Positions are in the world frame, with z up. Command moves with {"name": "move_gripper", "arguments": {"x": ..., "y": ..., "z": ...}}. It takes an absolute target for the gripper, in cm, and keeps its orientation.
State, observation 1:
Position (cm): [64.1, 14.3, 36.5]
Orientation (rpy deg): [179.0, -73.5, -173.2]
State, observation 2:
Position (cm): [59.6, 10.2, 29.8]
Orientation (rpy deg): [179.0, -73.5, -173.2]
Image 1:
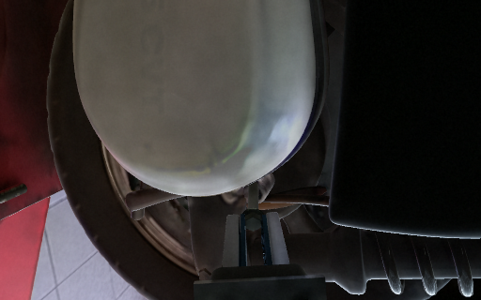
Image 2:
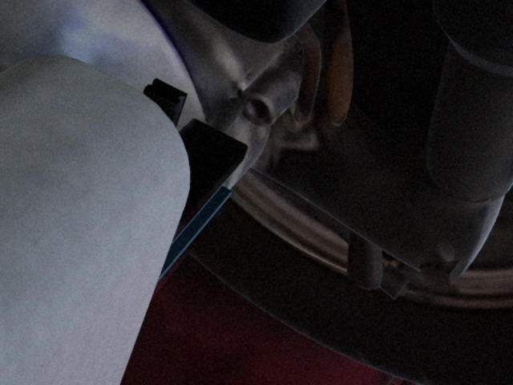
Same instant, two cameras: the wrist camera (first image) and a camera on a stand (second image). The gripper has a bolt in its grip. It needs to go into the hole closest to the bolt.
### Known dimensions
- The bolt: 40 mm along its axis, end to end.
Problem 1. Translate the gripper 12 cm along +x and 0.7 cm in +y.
{"name": "move_gripper", "arguments": {"x": 71.6, "y": 10.9, "z": 29.8}}
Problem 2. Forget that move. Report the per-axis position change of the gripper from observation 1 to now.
[-4.5, -4.1, -6.7]
